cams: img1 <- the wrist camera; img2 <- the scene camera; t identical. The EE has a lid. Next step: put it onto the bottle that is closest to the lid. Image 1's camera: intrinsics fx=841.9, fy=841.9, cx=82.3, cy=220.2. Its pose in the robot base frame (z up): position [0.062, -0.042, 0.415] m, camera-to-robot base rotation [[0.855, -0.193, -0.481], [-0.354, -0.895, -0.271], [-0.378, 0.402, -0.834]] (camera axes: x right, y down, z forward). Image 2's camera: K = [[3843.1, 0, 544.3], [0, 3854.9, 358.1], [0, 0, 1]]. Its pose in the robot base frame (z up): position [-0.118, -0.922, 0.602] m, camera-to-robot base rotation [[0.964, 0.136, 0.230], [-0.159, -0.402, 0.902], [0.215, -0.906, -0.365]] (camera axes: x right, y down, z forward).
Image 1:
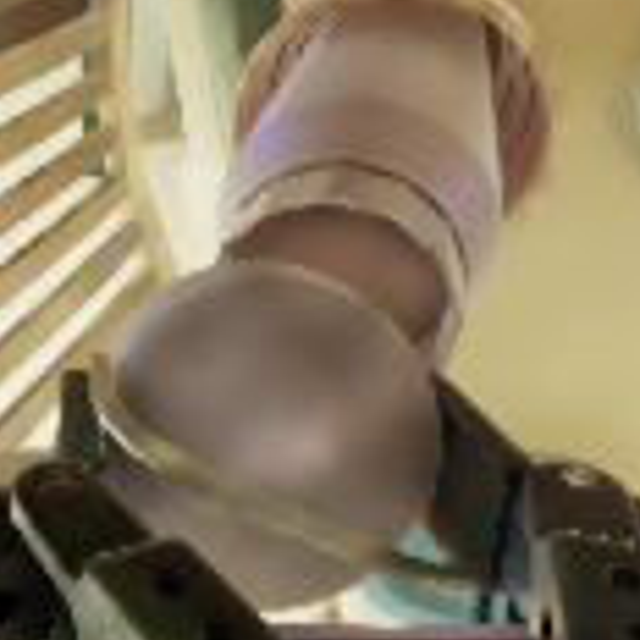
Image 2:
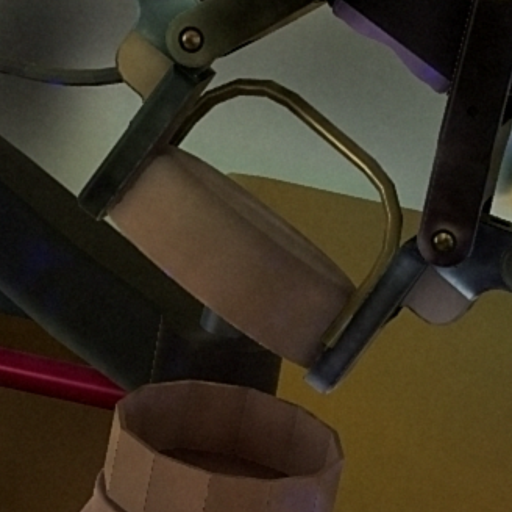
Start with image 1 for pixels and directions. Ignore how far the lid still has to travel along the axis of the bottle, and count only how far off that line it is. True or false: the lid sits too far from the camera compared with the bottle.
True
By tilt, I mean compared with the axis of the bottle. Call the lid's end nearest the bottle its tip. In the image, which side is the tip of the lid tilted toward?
Left
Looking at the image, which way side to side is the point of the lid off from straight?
Left
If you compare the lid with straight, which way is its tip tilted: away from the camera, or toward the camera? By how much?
Away from the camera, 22 degrees
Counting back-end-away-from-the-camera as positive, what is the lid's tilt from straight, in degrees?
-22 degrees
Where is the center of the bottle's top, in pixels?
(328, 309)
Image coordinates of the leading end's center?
(247, 414)
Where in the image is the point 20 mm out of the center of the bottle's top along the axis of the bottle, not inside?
(314, 360)
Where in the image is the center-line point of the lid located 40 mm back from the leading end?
(308, 518)
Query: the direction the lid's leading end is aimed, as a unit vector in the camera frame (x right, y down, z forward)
[-0.02, -0.14, 0.99]
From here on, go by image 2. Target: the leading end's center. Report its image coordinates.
(210, 288)
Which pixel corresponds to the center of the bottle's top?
(230, 429)
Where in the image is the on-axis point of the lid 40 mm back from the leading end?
(320, 147)
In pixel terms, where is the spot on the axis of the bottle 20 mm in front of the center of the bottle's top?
(246, 350)
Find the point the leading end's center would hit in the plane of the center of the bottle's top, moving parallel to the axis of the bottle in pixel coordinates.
(183, 426)
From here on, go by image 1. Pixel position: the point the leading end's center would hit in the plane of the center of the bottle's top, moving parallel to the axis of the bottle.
(280, 323)
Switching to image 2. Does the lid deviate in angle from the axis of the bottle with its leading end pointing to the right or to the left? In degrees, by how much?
Left, 26°
